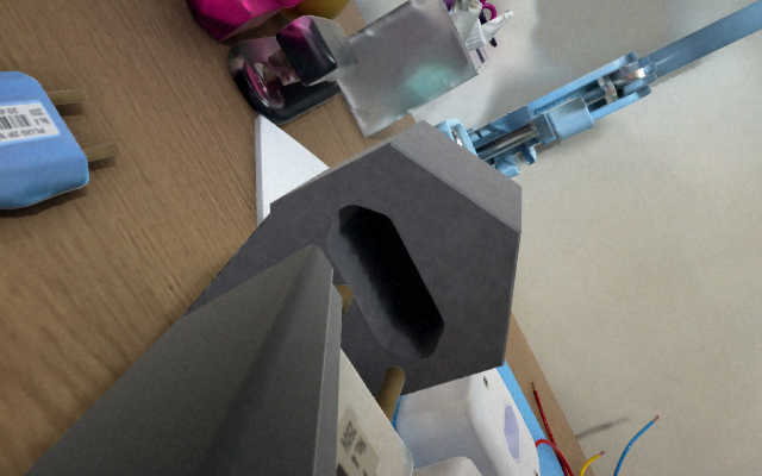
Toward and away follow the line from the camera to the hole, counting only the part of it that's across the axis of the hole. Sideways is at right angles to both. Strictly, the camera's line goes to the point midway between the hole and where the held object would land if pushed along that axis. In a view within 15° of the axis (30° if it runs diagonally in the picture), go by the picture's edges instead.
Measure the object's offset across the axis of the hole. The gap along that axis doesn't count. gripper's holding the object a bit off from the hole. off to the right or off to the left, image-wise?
to the right
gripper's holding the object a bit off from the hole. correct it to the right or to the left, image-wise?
to the left
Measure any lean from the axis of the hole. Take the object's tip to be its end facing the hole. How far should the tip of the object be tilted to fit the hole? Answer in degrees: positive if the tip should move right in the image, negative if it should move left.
+3°
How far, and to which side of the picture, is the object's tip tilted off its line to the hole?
3° to the left
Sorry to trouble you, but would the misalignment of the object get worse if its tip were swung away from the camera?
No
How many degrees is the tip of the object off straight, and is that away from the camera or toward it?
5°, toward the camera
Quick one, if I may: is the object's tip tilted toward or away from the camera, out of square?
Toward
